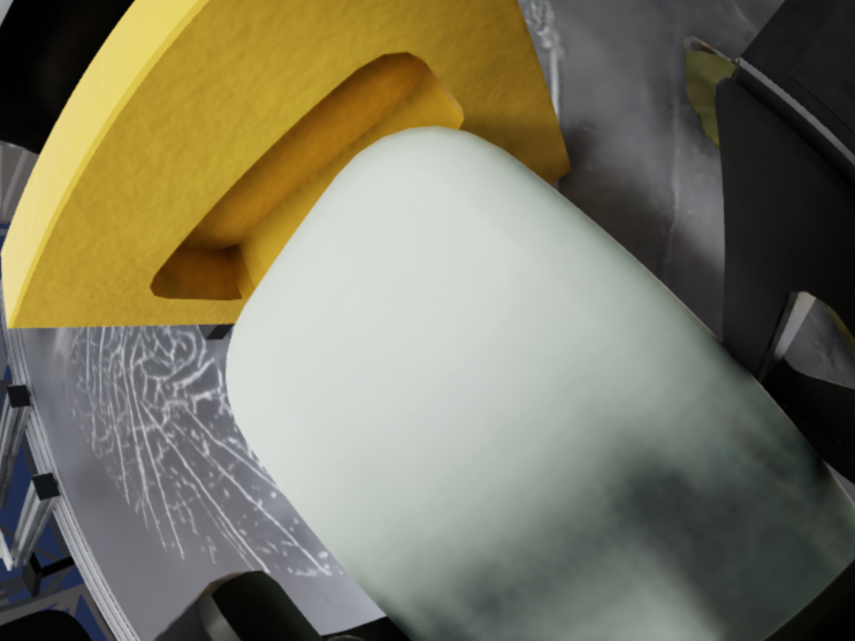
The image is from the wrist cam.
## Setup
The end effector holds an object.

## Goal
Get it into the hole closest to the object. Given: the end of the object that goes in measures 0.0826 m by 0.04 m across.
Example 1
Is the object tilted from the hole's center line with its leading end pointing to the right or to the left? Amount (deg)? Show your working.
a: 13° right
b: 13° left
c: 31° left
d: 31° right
Leading end at (326, 249)
50 mm back along its center line: (470, 406)
If it were straight, that would be at (425, 439)
The difference has a component of 53.3 px to the right
At about 4.73 px/mm, that's 53.3 / 4.73 = 11.3 mm
Its rear end leans asin(11.3 / 50) = 13° that way, so its leading end points to the left
Answer: b
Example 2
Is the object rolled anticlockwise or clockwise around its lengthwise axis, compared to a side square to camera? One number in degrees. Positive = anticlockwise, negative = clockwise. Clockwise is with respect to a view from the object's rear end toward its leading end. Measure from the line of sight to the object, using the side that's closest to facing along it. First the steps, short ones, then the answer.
Across its leading end, its midline runs from (270, 326) to (393, 165)
Square to the camera, that would run from (250, 321) to (405, 180)
So it's rolled about 19° anticlockwise
Answer: 19
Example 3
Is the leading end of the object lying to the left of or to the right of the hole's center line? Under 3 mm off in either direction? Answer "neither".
neither
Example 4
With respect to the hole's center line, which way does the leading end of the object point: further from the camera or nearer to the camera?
Further
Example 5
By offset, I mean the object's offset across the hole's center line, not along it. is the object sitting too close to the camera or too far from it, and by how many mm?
too far from the camera, 8.5 mm
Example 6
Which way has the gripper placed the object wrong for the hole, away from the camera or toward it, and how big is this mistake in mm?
Away from the camera, 8.5 mm.
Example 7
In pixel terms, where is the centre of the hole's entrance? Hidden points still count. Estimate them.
(299, 203)
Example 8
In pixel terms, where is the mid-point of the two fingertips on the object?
(606, 527)
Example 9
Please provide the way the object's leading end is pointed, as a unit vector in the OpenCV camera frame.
[-0.66, -0.68, 0.31]
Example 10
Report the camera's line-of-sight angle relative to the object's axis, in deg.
57
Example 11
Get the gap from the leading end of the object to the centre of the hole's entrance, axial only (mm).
10.0
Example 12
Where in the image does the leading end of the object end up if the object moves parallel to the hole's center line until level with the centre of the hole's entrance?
(310, 217)
